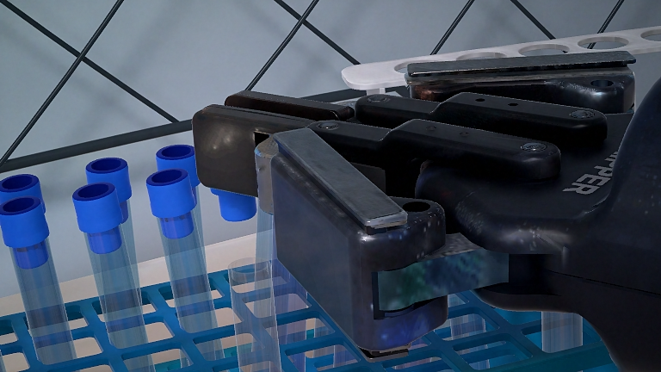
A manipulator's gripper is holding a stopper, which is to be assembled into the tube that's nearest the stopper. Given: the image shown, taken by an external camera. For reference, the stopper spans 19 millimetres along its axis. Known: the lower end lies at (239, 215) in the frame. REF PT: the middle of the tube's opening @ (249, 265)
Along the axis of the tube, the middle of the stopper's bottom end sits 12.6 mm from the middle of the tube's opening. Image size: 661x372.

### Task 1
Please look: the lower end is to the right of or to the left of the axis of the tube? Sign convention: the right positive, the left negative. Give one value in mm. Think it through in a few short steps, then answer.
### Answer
Lower end at (239, 215), tube at (249, 265)
Gap along the axis ≈ 12.6 mm
Pushed straight in, it lands at (243, 258)
Its miss has a component of 4.5 px to the left
Scale that way ≈ 3.65 px/mm
Offset = 4.5 / 3.65 = 1.2 mm
=> -1.2
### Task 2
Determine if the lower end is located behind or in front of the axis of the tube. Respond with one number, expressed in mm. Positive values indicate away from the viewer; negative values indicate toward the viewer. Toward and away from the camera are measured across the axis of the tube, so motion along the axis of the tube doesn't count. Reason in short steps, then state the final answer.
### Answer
Lower end at (239, 215), tube at (249, 265)
Gap along the axis ≈ 12.6 mm
Pushed straight in, it lands at (243, 258)
Its miss has a component of 7.9 px away from the viewer
Scale that way ≈ 1.39 px/mm
Offset = 7.9 / 1.39 = 5.7 mm
=> 5.7
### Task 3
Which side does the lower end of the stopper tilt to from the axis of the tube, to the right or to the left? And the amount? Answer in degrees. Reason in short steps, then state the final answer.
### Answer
Lower end at (239, 215)
10 mm back along its center line: (234, 181)
If it were straight, that would be at (235, 181)
The difference has a component of 1.2 px to the left
At about 3.69 px/mm, that's 1.2 / 3.69 = 0.3 mm
Its top leans asin(0.3 / 10) = 2° that way, so its lower end points to the right
=> right, 2°
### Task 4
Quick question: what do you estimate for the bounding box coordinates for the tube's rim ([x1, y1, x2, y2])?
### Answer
[231, 258, 267, 273]
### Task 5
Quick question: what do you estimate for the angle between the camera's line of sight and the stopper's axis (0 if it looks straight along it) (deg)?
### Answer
69°
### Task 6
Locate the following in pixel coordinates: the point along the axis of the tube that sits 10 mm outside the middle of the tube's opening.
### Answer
(245, 231)
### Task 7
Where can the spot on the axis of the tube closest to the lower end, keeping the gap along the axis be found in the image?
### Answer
(244, 222)
